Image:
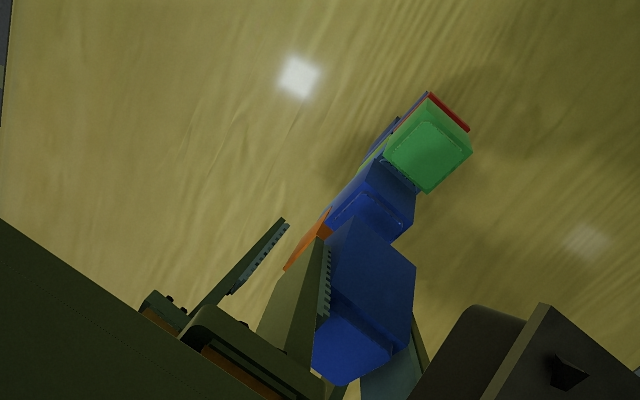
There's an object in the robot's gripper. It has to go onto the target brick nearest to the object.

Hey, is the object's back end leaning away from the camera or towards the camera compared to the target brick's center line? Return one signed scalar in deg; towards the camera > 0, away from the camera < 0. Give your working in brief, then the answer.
Leading end at (358, 262)
30 mm back along its center line: (342, 318)
If it were straight, that would be at (343, 308)
The difference has a component of 10.3 px away from the camera
At about 2.39 px/mm, that's 10.3 / 2.39 = 4.3 mm
Its back end leans asin(4.3 / 30) = 8° that way, so its leading end points towards the camera
So: -8
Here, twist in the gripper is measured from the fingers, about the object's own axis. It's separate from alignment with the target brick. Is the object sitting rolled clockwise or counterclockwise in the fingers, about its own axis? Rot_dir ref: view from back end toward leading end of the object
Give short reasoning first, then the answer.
Across its leading end, its midline runs from (327, 237) to (387, 286)
Square in the fingers, that would run from (326, 238) to (389, 286)
So it's rolled about 2° clockwise
So: Clockwise
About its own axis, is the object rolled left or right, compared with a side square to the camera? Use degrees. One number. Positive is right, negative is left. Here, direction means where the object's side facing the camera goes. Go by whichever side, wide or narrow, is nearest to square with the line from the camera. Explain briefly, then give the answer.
Across its leading end, its midline runs from (327, 237) to (387, 286)
Square to the camera, that would run from (319, 251) to (398, 274)
So it's rolled about 30° right
So: +30
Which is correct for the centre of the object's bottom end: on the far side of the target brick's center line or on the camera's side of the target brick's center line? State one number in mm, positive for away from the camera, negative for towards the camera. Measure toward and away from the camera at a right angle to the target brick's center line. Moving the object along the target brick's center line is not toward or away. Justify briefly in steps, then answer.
Leading end at (358, 262), target brick at (365, 227)
Gap along the axis ≈ 41.4 mm
Pushed straight on, it lands at (372, 218)
Its miss has a component of 10.4 px towards the camera
Scale that way ≈ 1.84 px/mm
Offset = 10.4 / 1.84 = 5.7 mm
So: -5.7
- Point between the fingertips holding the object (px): (343, 296)
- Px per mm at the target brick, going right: 2.1
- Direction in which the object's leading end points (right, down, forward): [0.25, -0.51, 0.83]
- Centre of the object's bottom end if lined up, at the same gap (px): (350, 272)
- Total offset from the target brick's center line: 5.9 mm
